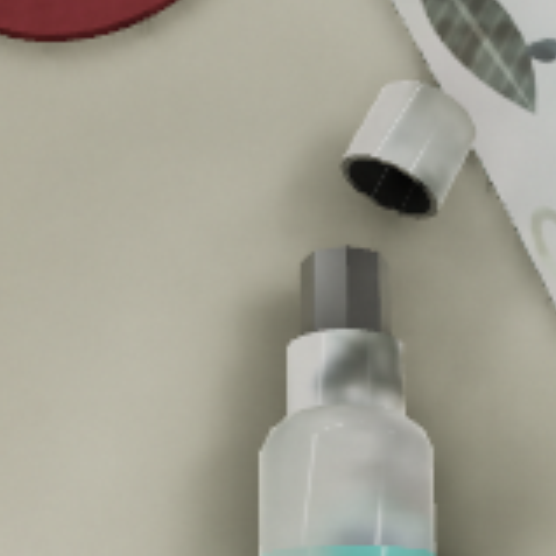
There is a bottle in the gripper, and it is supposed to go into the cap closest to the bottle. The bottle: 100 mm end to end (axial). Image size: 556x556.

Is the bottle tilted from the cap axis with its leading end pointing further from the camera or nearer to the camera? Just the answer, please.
further
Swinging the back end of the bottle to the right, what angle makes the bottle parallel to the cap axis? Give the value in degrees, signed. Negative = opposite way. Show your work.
Leading end at [344, 263]
50 mm back along its center line: [347, 485]
If it were straight, that would be at [238, 461]
The difference has a component of 106.2 px to the right
At about 4.75 px/mm, that's 106.2 / 4.75 = 22.4 mm
Its back end leans asin(22.4 / 50) = 27° that way, so its leading end points to the left
Final answer: -27
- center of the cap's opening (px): [389, 187]
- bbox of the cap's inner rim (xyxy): [347, 159, 431, 214]
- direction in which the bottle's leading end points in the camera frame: [0.00, -0.97, 0.26]
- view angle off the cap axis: 66 degrees
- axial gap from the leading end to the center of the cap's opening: 21.4 mm
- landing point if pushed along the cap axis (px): [386, 186]
